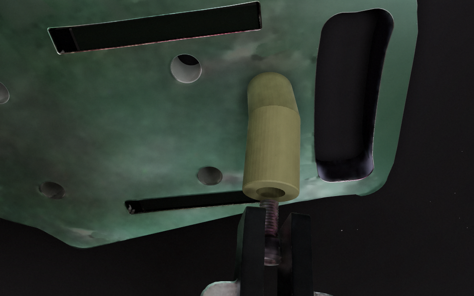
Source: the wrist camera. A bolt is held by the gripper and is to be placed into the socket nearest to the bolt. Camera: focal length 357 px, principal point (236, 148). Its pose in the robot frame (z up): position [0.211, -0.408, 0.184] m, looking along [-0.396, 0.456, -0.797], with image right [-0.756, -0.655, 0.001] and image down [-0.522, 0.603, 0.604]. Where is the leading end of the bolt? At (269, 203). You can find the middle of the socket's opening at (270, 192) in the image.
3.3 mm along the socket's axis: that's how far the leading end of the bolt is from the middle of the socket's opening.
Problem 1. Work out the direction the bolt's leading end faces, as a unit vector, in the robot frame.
[0.16, -0.31, -0.94]
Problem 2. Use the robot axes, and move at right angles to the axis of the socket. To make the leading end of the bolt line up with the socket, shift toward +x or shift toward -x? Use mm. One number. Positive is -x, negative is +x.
-2.1
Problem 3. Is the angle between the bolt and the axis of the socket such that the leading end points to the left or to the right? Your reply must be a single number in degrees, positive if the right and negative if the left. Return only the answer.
-1
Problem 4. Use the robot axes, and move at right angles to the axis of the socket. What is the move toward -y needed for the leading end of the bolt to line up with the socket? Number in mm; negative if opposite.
2.6
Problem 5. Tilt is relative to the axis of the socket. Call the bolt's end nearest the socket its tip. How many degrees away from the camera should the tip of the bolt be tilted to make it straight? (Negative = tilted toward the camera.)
-5°
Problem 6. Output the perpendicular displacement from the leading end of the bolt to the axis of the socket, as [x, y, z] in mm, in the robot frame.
[2.1, -2.6, 1.6]
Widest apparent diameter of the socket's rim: 29 px
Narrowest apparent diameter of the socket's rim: 10 px
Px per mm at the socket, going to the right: 2.5
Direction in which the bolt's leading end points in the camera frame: [0.08, -0.84, 0.54]
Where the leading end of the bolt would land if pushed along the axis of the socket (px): (269, 195)
